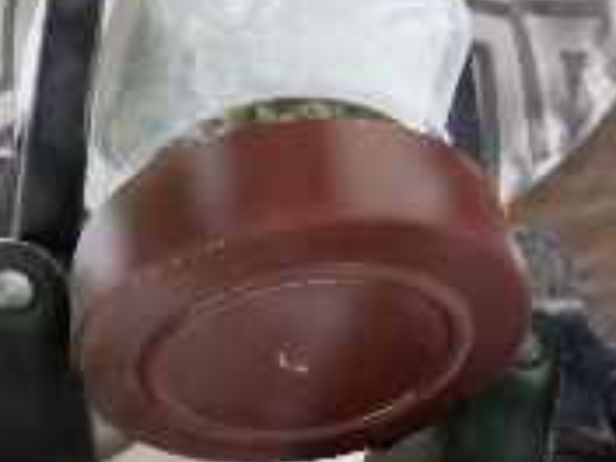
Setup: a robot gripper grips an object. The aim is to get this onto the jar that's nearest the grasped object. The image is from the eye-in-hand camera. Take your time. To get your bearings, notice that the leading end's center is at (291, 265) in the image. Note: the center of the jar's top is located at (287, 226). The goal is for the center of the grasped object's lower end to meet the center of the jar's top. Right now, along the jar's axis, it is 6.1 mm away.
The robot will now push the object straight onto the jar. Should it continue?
No. Swing the object's rear end 9 deg toward the camera, pivoting on its leading end. Then slide it straight on.

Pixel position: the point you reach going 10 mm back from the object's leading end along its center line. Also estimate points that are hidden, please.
(304, 344)

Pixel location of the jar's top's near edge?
(264, 82)

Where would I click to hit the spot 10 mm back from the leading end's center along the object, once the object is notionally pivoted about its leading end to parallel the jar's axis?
(302, 335)

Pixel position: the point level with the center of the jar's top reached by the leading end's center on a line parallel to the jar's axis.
(285, 226)
